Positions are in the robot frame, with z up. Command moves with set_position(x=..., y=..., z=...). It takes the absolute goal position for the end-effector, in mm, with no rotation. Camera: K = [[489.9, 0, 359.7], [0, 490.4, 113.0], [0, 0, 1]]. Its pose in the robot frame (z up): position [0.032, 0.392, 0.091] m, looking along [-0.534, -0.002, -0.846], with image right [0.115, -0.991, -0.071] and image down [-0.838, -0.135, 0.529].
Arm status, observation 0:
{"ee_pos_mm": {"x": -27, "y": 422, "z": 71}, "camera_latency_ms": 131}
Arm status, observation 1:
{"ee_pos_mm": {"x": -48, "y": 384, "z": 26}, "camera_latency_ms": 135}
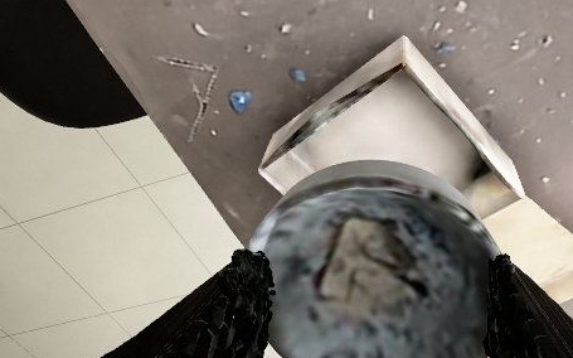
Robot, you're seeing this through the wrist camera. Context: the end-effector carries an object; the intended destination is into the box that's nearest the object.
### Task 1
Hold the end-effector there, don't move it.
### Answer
set_position(x=-48, y=384, z=26)

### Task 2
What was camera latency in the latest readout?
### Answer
135 ms
